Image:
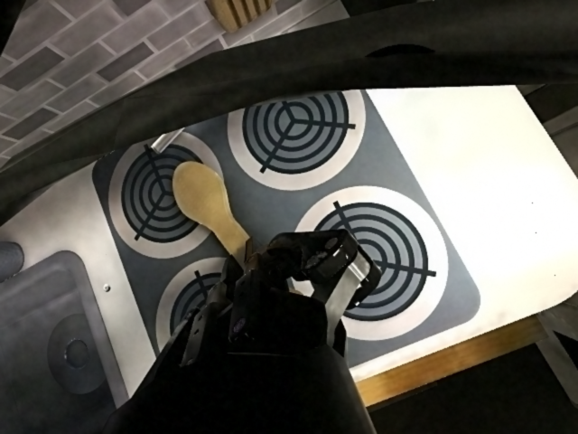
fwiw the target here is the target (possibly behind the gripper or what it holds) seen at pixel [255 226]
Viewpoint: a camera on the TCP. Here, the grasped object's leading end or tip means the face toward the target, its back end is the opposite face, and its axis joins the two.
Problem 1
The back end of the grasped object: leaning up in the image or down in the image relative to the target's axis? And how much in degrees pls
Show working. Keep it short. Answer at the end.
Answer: Leading end at (236, 242)
10 mm back along its center line: (231, 243)
If it were straight, that would be at (231, 243)
The difference has a component of 0.1 px down in the image
At about 1.32 px/mm, that's 0.1 / 1.32 = 0.1 mm
Its back end leans asin(0.1 / 10) = 1° that way, so its leading end points up in the image
Answer: Down, 1 degree
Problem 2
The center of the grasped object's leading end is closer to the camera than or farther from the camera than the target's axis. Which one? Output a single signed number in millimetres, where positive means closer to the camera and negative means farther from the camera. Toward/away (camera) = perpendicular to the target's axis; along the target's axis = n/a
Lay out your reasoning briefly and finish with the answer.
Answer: Leading end at (236, 242), target at (255, 226)
Gap along the axis ≈ 11.0 mm
Pushed straight on, it lands at (241, 242)
Its miss has a component of 14.4 px farther from the camera
Scale that way ≈ 1.14 px/mm
Offset = 14.4 / 1.14 = 12.6 mm
Answer: -12.6
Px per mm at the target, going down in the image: 1.2
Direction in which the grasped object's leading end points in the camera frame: [0.18, 0.06, 0.98]
